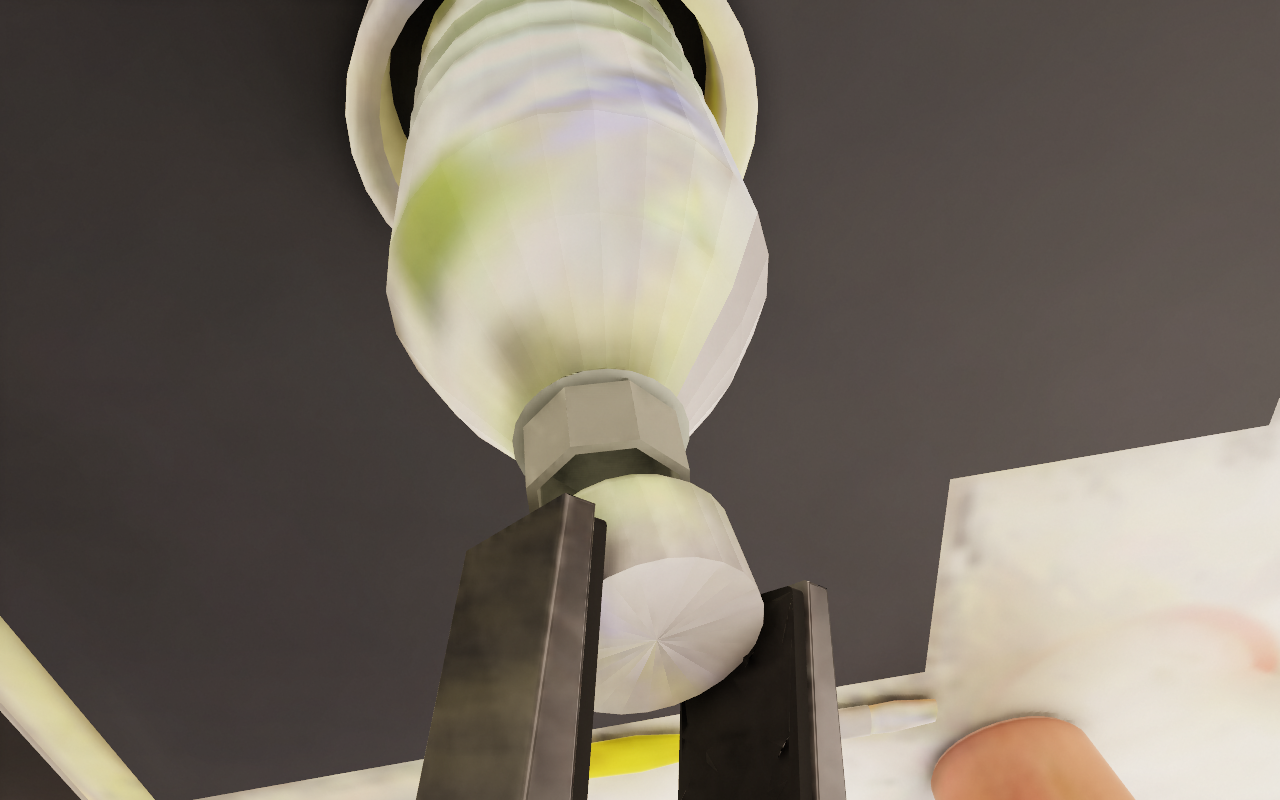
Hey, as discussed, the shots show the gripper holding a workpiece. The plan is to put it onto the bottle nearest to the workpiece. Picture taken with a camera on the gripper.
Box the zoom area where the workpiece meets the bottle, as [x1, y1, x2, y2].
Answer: [410, 390, 760, 740]
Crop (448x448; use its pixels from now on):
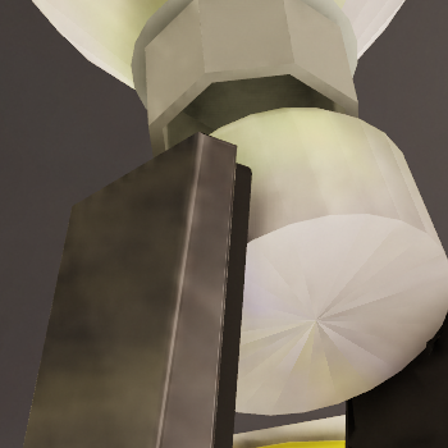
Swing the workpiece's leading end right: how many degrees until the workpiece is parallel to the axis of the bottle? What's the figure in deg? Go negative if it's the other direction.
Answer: 8
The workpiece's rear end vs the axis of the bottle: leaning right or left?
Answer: right
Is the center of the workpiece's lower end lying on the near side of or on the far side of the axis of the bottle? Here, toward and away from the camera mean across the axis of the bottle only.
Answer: far side
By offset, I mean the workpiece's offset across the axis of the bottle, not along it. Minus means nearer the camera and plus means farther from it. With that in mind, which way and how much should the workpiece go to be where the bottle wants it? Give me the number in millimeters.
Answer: -4.9 mm
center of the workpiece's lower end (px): (274, 202)
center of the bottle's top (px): (255, 145)
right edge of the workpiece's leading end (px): (399, 170)
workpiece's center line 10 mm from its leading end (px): (298, 271)
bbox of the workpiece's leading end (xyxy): [143, 100, 398, 294]
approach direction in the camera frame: [-0.12, -0.62, 0.78]
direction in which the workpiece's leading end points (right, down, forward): [-0.25, -0.57, 0.78]
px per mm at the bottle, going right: 9.4
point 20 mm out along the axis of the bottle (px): (275, 295)
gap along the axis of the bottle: 3.8 mm
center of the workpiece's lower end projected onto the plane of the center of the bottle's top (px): (270, 176)
